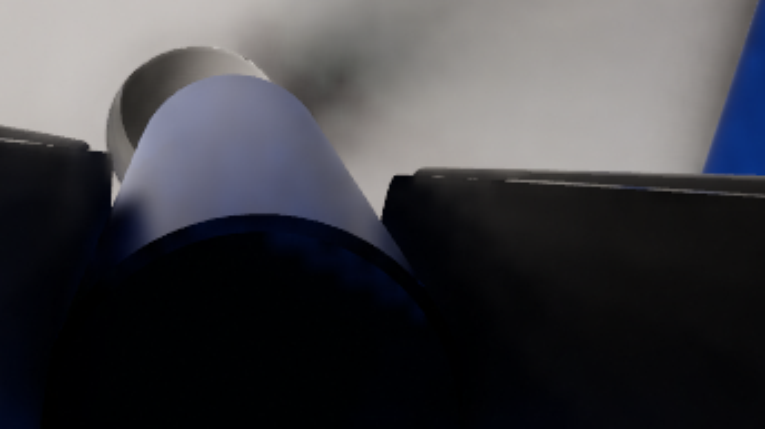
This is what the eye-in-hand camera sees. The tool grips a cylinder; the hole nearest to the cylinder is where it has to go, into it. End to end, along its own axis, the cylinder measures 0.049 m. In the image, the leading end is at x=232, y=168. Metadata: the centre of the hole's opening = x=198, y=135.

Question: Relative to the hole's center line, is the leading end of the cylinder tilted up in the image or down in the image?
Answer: down

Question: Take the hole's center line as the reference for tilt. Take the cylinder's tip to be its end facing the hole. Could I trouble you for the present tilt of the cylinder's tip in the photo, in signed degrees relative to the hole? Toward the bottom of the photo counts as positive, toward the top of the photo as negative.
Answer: +5°

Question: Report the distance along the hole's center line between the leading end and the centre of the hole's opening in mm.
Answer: Unclear when looking along the axis: probably 5 to 16 mm. A side view would help.

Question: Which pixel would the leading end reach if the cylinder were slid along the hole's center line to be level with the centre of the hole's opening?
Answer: x=231, y=135

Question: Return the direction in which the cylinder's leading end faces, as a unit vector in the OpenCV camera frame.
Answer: [-0.11, -0.06, 0.99]

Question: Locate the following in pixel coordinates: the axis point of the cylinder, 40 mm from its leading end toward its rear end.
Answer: x=248, y=343
